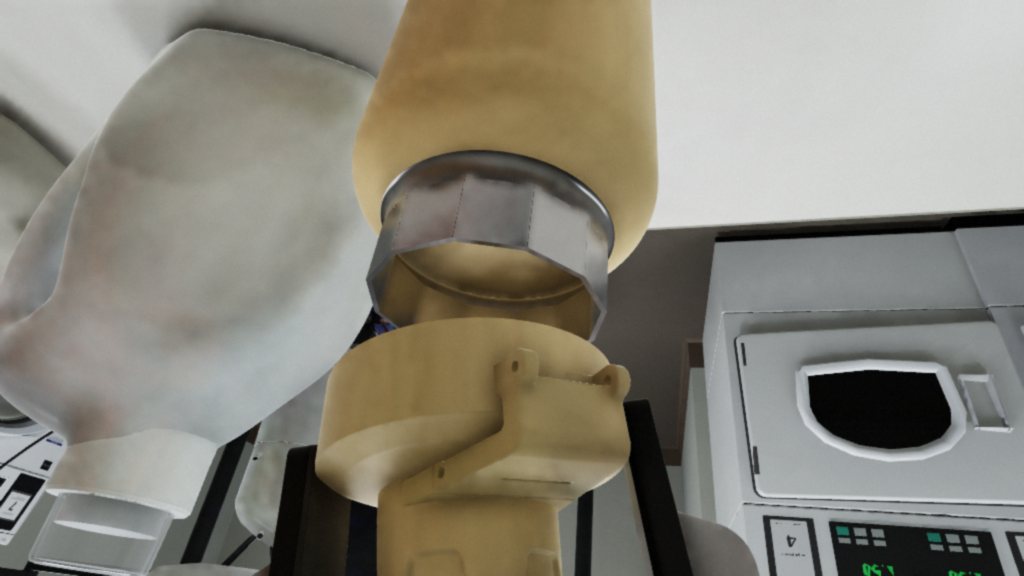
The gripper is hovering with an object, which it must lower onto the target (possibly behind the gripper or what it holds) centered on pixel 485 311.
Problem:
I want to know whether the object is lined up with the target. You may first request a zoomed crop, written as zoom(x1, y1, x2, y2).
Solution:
zoom(250, 96, 730, 576)
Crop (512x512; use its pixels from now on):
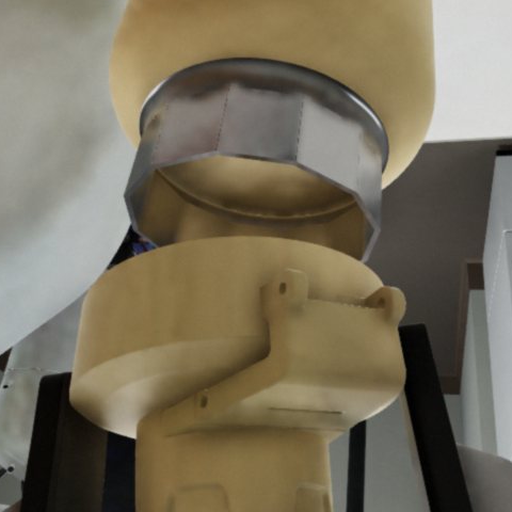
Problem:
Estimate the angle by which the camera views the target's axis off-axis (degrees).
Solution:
60.6°
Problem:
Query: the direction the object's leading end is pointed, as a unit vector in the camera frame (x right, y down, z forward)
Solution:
[-0.06, -0.81, 0.58]
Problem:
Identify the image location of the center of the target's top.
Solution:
[251, 230]
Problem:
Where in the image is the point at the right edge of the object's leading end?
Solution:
[383, 316]
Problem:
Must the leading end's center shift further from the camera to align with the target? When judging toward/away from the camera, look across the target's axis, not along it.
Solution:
No
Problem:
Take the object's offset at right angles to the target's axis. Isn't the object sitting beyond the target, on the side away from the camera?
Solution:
Yes
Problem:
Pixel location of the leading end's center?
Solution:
[238, 316]
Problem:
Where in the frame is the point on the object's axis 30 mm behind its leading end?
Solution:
[240, 453]
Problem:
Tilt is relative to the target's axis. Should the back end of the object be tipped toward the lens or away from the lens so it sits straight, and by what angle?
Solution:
Away from the lens, 4.5°
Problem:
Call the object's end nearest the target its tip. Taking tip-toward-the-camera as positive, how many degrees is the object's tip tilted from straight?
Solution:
-4.5 degrees
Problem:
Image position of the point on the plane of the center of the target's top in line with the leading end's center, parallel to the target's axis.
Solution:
[250, 235]
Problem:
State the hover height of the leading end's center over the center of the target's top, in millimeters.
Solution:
21.6 mm
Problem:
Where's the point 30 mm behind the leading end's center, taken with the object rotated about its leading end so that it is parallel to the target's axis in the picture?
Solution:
[216, 454]
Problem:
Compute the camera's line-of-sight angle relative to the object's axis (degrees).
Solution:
64.9°
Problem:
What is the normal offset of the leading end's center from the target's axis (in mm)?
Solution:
2.9 mm
